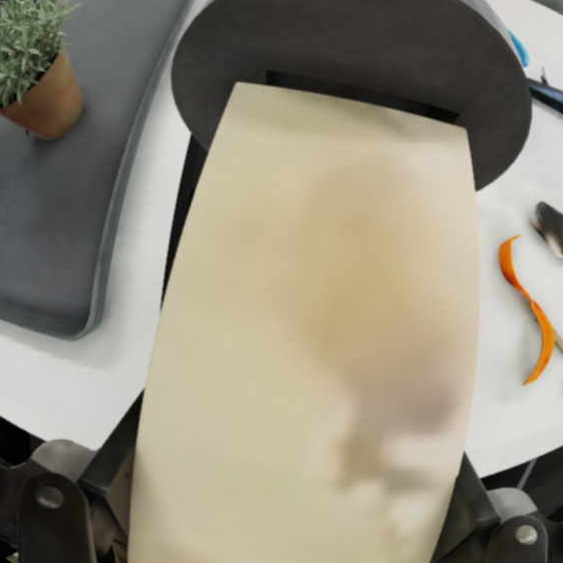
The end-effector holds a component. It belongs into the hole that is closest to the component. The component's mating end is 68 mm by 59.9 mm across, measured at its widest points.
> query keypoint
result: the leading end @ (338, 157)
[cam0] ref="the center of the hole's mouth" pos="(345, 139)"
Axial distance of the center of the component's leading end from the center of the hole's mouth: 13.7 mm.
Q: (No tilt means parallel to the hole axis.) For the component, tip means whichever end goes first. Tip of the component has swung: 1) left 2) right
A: 1

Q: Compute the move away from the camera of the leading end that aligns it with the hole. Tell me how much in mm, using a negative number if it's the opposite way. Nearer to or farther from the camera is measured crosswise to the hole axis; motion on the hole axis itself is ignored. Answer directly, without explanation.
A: 7.8

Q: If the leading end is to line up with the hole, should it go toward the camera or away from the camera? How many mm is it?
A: 7.8 mm away

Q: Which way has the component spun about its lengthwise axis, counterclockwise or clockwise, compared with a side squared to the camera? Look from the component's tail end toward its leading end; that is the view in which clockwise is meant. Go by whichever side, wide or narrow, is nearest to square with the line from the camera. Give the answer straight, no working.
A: clockwise

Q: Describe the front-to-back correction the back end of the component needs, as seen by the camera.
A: Leaning away from the camera

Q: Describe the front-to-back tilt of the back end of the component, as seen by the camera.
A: Leaning toward the camera

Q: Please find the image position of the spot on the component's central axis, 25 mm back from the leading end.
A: (330, 223)

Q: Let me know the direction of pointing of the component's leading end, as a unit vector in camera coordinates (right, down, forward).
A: [0.17, -0.90, 0.41]

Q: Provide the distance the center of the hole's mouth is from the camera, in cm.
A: 12.5 cm

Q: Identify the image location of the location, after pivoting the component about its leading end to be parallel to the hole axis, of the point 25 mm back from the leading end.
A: (327, 224)

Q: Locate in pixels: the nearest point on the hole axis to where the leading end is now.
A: (340, 169)

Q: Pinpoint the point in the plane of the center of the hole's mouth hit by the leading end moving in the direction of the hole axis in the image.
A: (343, 127)
